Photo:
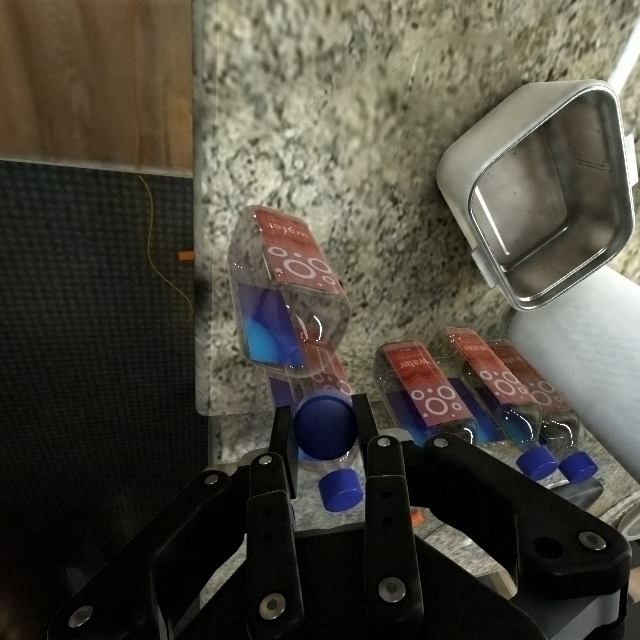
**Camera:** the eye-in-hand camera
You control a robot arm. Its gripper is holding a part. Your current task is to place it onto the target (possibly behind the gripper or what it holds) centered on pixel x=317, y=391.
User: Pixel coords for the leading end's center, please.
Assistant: (326,419)
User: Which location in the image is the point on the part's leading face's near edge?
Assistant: (318,389)
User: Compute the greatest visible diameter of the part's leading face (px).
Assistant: 63 px
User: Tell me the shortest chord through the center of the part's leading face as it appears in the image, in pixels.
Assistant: 61 px
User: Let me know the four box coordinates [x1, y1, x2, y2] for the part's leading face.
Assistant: [295, 388, 357, 450]
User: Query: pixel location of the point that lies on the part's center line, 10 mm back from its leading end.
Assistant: (325,424)
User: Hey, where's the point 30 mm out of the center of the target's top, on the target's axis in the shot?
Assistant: (334,440)
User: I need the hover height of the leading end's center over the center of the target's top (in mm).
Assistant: 14.2 mm
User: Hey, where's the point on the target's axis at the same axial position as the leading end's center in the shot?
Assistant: (324,412)
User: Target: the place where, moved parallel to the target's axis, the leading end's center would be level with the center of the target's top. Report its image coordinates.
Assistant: (318,397)
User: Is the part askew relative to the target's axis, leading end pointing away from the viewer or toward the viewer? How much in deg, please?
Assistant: Away, 41°
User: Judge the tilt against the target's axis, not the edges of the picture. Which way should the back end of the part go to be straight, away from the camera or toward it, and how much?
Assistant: Away from the camera, 41 degrees.
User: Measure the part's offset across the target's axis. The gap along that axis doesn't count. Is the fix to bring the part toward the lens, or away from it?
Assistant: Toward the lens, 5.4 mm.
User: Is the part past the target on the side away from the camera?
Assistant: Yes
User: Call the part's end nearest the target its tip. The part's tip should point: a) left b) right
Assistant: a
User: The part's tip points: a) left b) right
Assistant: b
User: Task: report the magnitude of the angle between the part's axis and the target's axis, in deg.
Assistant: 42°
